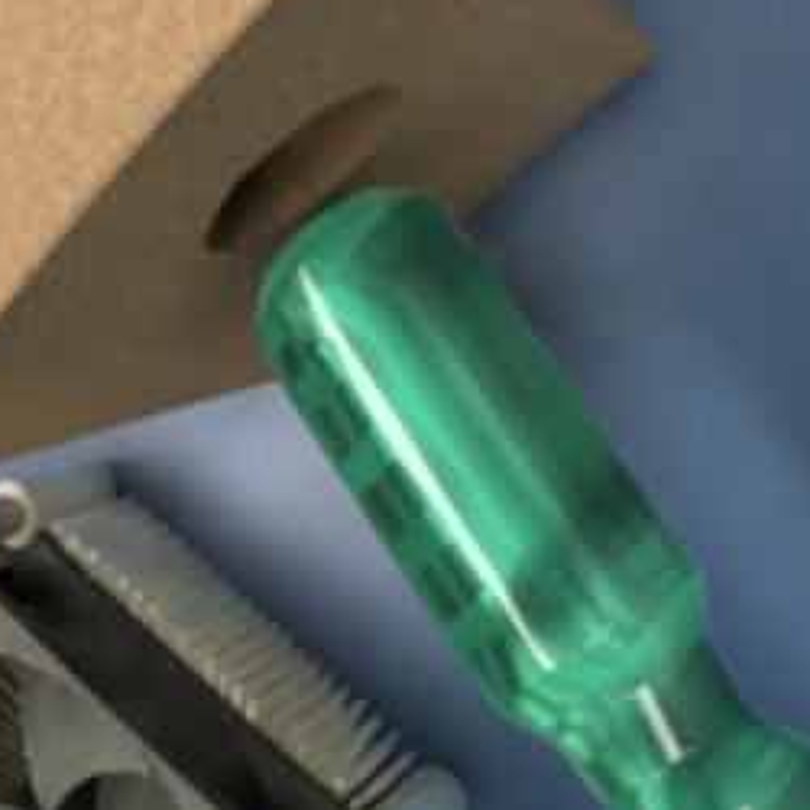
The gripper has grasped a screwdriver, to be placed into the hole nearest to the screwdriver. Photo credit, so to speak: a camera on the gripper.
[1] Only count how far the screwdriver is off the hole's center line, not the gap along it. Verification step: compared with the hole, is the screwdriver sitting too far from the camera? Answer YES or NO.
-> YES
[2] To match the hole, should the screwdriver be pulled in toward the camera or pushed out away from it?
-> Pulled in
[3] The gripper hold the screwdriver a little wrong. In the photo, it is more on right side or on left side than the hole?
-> Left side
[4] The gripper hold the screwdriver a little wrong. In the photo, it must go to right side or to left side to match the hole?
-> Right side
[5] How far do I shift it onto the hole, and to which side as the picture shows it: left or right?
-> 2.6 mm to the right
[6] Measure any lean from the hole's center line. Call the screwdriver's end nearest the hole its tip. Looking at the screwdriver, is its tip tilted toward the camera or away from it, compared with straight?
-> away
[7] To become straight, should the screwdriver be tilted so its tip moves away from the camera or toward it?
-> It should be tilted so its tip moves toward the camera.
